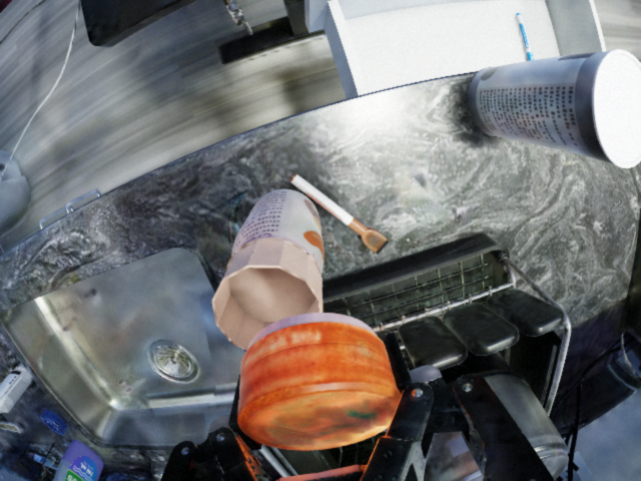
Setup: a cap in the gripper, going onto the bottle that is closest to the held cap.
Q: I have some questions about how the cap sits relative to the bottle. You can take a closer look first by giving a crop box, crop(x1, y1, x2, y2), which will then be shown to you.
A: crop(140, 171, 450, 481)
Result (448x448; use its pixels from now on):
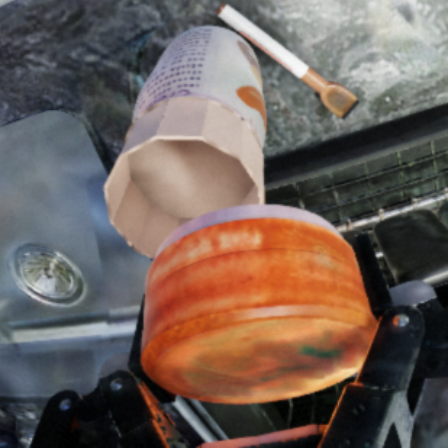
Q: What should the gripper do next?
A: Swing the cap's back end 7 deg to the left and 13 deg toward the viewer, pivoting on its leading end. Move the cap 26.5 mm to the left and 1.7 mm toward the viewer. Then guide it straight on.
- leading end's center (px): [250, 267]
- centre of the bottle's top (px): [183, 207]
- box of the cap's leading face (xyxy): [153, 203, 345, 313]
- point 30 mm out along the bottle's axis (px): [173, 257]
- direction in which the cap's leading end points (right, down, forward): [-0.12, -0.58, 0.81]
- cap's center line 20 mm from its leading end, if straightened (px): [251, 309]
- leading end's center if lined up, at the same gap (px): [173, 256]
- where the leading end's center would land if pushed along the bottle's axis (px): [249, 217]
